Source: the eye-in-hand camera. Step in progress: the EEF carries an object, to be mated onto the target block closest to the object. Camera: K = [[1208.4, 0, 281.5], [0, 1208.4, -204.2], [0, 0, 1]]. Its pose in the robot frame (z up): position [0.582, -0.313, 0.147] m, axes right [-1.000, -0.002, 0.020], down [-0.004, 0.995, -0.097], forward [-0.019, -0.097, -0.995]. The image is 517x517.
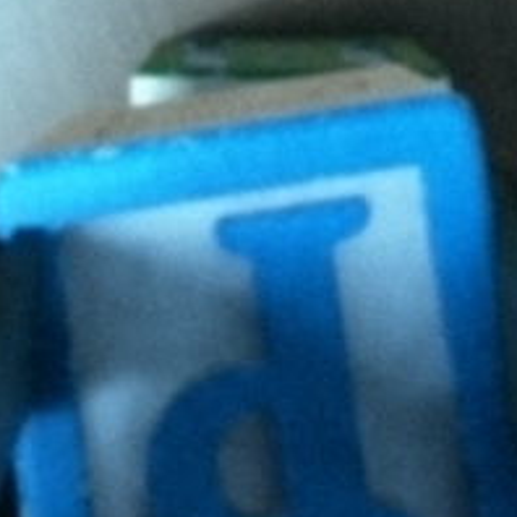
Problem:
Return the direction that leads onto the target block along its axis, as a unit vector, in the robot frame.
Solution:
[0.00, 0.00, -1.00]
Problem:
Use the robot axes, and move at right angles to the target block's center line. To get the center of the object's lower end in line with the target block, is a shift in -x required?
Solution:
Yes
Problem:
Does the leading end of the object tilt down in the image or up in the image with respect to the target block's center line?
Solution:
Down
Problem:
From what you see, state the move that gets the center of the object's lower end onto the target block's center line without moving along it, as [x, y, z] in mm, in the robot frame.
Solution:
[-2.6, 0.1, 0.0]
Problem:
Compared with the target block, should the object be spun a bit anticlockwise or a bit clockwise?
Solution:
clockwise
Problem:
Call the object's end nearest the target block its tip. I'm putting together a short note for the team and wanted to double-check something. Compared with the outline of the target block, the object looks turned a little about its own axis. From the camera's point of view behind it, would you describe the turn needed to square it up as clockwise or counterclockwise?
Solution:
Clockwise
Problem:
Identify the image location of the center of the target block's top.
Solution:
(290, 235)
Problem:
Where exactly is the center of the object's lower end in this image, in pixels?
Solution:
(263, 271)
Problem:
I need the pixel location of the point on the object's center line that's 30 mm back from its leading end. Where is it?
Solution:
(265, 386)
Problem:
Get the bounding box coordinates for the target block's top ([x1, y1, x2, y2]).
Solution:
[126, 68, 453, 408]
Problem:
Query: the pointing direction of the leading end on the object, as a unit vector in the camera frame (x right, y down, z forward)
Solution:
[-0.02, 0.16, 0.99]
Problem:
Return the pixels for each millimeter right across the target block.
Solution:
10.7
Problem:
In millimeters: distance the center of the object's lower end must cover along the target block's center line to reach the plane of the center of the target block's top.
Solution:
Unclear when looking along the axis: probably 10 to 23 mm. A side view would help.
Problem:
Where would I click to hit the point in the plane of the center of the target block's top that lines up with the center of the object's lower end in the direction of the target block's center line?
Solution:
(262, 234)
